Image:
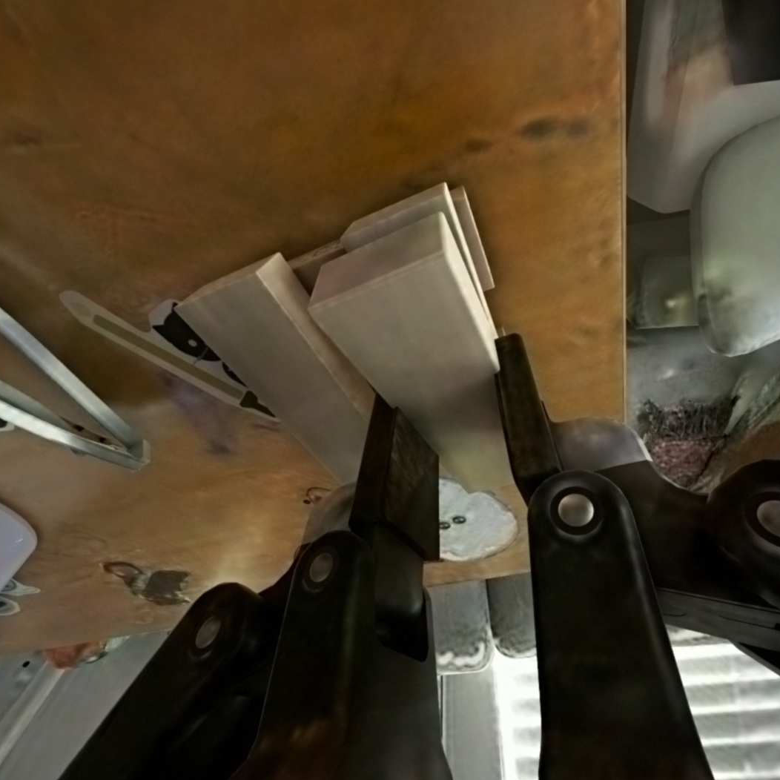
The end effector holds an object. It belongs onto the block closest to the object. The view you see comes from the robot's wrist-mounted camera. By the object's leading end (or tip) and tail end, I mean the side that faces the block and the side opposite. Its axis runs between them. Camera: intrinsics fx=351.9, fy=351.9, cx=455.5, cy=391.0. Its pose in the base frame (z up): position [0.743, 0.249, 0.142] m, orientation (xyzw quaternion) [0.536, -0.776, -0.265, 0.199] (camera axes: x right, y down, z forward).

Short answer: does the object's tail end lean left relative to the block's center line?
no

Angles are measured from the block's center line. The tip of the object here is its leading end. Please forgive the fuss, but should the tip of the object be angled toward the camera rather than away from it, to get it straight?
No

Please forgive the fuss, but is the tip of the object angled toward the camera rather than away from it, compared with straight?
Yes

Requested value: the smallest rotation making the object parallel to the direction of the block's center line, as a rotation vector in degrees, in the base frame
[0, 10, 0]

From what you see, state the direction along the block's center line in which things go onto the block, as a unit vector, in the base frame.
[0.00, 0.00, -1.00]

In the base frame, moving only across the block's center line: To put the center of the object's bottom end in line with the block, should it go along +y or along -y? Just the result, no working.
+y

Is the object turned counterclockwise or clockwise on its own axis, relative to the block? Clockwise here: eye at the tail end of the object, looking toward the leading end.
counterclockwise

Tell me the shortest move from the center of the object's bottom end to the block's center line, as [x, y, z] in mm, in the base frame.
[-0.4, 0.7, 0.0]

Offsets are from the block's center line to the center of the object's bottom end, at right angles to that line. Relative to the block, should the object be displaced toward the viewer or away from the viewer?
Away from the viewer

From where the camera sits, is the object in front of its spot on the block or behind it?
in front

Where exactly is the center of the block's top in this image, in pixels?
(453, 358)

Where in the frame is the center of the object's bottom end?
(456, 372)

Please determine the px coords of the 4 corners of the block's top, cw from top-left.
(336, 237), (446, 190), (530, 437), (458, 456)

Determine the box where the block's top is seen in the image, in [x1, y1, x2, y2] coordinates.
[336, 190, 530, 456]

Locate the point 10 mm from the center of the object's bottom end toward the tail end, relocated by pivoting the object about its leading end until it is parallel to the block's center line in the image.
(457, 397)

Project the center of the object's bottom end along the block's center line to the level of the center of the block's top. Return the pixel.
(455, 356)

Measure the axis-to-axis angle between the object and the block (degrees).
10.4
